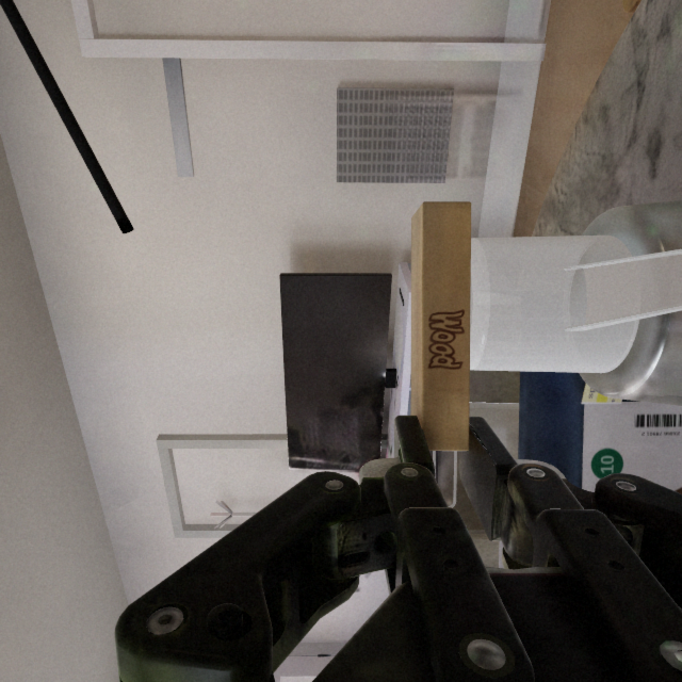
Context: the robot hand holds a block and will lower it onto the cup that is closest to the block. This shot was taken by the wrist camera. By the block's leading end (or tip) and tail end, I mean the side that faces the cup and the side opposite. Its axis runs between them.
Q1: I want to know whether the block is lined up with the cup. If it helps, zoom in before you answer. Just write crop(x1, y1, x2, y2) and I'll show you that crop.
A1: crop(260, 120, 670, 530)
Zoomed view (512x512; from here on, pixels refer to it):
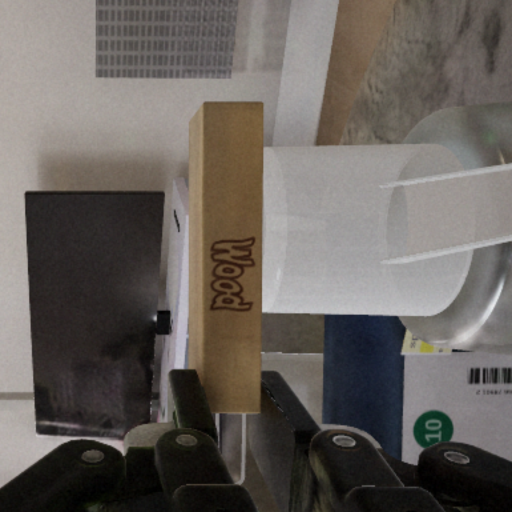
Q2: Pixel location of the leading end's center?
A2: x=250, y=258
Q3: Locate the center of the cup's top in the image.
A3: x=247, y=230
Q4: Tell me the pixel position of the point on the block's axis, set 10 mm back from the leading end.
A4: x=211, y=258
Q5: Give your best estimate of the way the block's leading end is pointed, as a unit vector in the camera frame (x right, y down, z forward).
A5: [1.00, -0.01, 0.00]
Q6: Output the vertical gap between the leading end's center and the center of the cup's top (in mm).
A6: 1.4 mm
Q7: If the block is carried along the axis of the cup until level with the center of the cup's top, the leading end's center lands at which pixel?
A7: x=256, y=258
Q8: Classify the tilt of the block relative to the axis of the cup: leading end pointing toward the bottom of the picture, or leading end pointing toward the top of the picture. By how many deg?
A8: 0 degrees
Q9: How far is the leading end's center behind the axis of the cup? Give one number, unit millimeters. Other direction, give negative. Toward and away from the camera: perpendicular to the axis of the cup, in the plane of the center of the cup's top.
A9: -9.5
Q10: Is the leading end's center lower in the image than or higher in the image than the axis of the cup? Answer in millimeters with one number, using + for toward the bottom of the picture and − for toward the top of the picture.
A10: 7.4
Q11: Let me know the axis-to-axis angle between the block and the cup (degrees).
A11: 1 degree
